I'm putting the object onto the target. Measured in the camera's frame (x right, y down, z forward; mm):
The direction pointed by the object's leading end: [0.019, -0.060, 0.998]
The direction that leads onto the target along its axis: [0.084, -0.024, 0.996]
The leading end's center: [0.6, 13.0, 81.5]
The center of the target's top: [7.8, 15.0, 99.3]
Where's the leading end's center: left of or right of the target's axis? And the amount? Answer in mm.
left, 6 mm
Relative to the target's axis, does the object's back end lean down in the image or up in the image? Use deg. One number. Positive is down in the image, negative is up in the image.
2
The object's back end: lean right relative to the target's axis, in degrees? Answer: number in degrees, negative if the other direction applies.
4
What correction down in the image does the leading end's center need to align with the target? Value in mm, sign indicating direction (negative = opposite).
2
